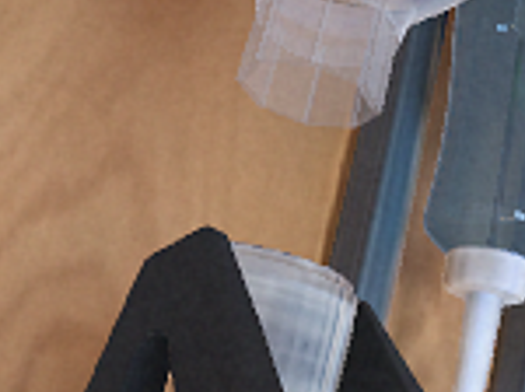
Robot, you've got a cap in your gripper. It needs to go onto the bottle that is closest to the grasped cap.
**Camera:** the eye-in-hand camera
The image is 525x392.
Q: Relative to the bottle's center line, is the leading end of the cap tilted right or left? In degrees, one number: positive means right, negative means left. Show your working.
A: Leading end at (265, 267)
10 mm back along its center line: (249, 331)
If it were straight, that would be at (248, 331)
The difference has a component of 1.2 px right
At about 6.78 px/mm, that's 1.2 / 6.78 = 0.2 mm
Its back end leans asin(0.2 / 10) = 1° that way, so its leading end points left
Answer: -1
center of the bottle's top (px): (307, 95)
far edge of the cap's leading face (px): (260, 284)
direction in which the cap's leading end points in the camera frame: [0.22, -0.90, 0.38]
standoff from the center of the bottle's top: 28.5 mm
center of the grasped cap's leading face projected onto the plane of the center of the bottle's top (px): (309, 100)
